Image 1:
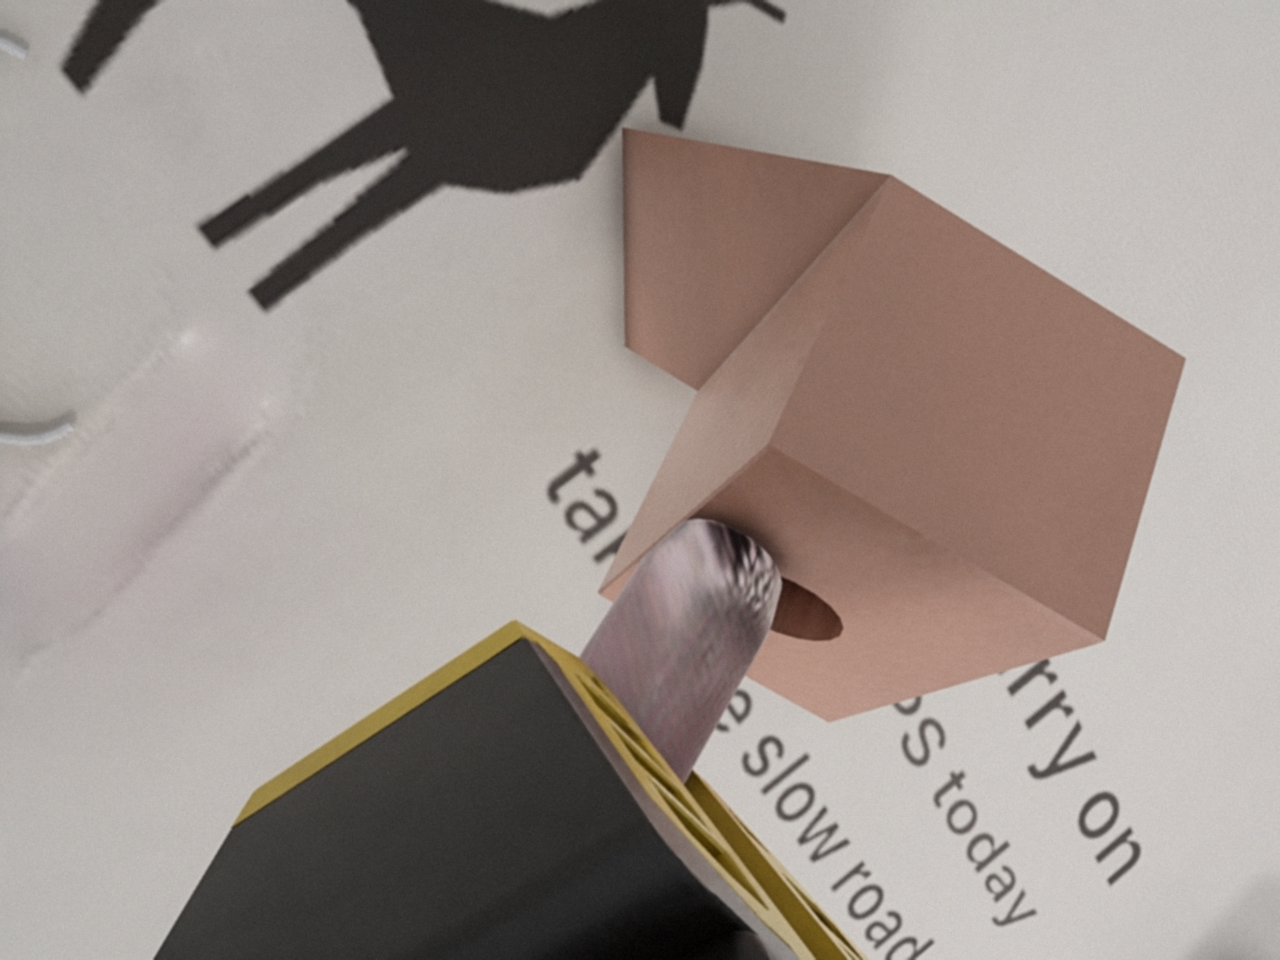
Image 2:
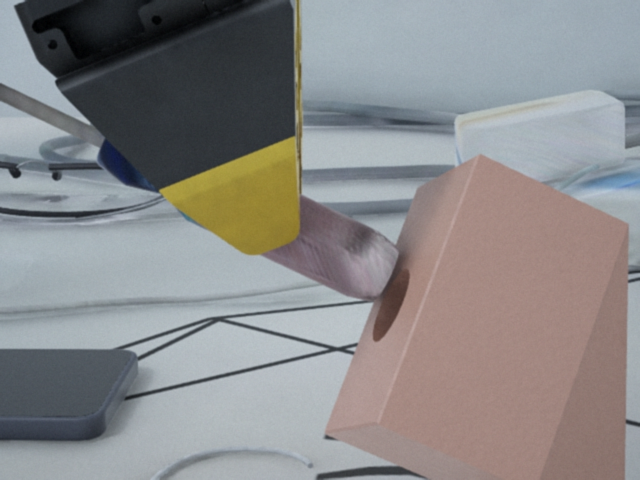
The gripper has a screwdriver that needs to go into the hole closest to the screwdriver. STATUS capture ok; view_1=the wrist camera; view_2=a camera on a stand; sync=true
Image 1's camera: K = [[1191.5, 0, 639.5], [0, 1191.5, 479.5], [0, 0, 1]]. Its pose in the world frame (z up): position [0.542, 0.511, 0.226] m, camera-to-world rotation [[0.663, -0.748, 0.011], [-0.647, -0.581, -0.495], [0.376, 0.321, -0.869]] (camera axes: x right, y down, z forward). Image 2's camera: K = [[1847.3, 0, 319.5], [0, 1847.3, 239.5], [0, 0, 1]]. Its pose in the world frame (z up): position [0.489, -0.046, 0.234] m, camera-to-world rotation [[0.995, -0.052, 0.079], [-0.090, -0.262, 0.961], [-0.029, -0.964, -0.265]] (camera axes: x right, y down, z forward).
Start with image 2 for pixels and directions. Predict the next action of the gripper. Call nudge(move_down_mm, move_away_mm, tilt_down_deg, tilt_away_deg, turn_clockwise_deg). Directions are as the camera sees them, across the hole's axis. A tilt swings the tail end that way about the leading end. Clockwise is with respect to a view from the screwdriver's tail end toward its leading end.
nudge(6.7, -13.0, 1, -7, 0)
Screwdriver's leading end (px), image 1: (732, 549)
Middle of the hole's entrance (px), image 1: (774, 604)
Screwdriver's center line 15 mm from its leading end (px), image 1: (679, 638)
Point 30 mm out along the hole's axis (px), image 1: (691, 798)
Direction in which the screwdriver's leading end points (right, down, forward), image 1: [0.49, -0.73, 0.47]
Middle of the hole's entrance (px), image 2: (391, 305)
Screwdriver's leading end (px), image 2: (390, 276)
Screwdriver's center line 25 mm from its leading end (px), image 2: (305, 236)
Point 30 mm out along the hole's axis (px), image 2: (286, 258)
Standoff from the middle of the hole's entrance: 0 mm
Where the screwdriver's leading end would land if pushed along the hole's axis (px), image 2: (390, 276)
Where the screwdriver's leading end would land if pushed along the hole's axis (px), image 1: (733, 549)
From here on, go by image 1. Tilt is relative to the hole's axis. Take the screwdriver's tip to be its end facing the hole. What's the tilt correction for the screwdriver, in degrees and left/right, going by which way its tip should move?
5.8° left
